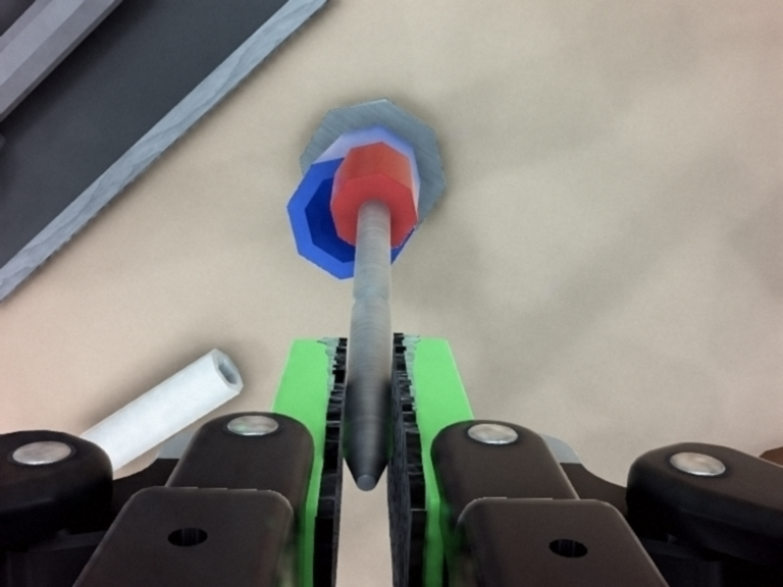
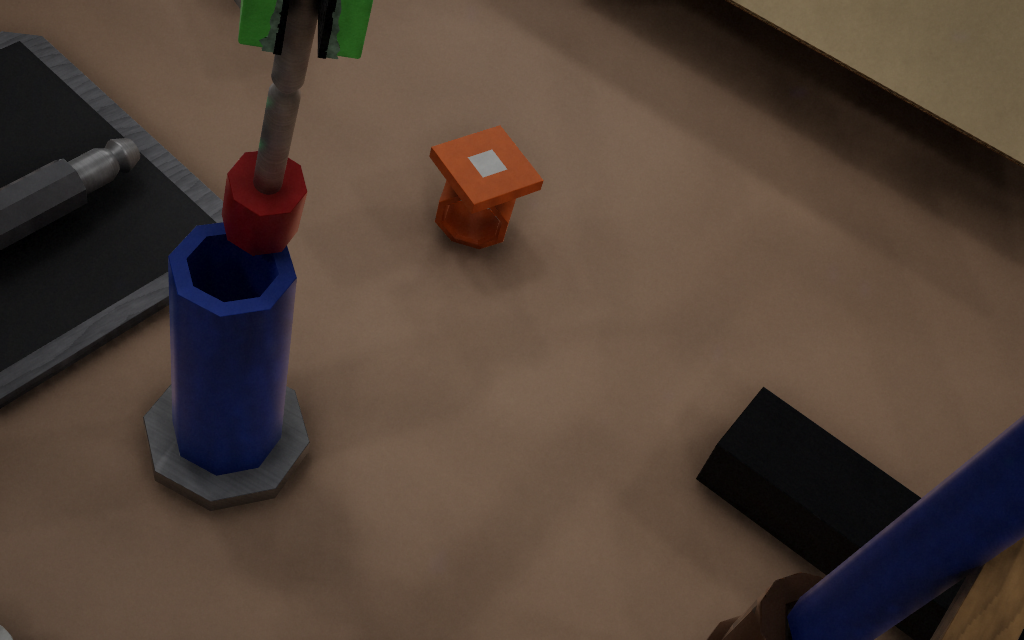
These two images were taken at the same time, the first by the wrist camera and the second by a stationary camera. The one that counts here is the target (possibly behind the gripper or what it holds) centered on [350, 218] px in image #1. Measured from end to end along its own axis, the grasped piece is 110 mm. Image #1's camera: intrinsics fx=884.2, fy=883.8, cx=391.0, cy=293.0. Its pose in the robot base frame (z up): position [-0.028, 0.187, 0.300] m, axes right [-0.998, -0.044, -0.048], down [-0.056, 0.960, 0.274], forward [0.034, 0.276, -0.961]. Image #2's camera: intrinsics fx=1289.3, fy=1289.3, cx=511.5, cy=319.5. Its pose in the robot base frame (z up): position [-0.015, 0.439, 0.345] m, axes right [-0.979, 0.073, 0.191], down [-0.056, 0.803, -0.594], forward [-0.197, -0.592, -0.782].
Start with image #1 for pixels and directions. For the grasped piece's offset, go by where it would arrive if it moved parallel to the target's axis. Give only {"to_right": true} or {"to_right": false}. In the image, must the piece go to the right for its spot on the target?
{"to_right": false}

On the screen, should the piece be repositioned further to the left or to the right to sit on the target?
It should be repositioned further to the left.

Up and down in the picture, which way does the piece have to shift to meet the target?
Down

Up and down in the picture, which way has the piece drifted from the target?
Up

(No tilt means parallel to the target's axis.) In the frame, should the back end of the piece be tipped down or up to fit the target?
up

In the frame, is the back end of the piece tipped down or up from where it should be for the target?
down

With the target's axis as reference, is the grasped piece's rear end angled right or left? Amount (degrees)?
Right, 3°

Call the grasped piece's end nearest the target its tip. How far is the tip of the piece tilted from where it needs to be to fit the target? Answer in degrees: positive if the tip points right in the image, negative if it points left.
-3°
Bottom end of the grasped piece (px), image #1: (375, 179)
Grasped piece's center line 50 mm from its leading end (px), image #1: (372, 274)
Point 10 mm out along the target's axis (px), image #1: (346, 226)
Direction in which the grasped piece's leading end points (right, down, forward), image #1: [-0.01, -0.47, 0.88]
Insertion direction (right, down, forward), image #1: [0.05, -0.27, 0.96]
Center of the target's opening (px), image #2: (232, 266)
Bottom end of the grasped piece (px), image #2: (259, 223)
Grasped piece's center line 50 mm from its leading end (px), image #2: (280, 116)
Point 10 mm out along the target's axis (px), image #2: (233, 241)
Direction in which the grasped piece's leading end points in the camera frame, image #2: [-0.26, 0.41, 0.87]
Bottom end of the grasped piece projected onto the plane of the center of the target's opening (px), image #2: (258, 235)
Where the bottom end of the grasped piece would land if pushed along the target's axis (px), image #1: (376, 176)

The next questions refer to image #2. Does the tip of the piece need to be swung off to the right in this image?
Yes.

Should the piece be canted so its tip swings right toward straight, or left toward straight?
Right
